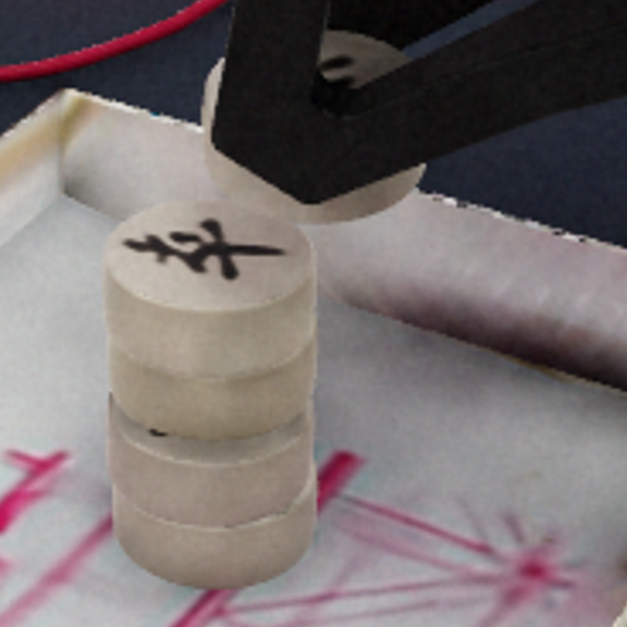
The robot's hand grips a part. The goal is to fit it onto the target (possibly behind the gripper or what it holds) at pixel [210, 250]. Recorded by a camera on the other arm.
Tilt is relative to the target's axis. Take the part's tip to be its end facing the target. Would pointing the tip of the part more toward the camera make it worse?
No
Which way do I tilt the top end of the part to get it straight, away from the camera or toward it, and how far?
Away from the camera, 7 degrees
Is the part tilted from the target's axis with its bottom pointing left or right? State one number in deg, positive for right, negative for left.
2
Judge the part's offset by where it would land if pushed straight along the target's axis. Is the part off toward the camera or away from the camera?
toward the camera
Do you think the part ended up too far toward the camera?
Yes
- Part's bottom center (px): (314, 160)
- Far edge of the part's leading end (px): (315, 96)
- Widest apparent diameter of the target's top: 213 px
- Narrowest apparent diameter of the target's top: 112 px
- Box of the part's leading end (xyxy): [204, 96, 426, 228]
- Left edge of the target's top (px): (103, 245)
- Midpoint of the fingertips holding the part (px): (284, 103)
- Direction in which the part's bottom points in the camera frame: [0.04, 0.77, 0.63]
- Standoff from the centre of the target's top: 15.2 mm
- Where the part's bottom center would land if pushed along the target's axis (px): (308, 267)
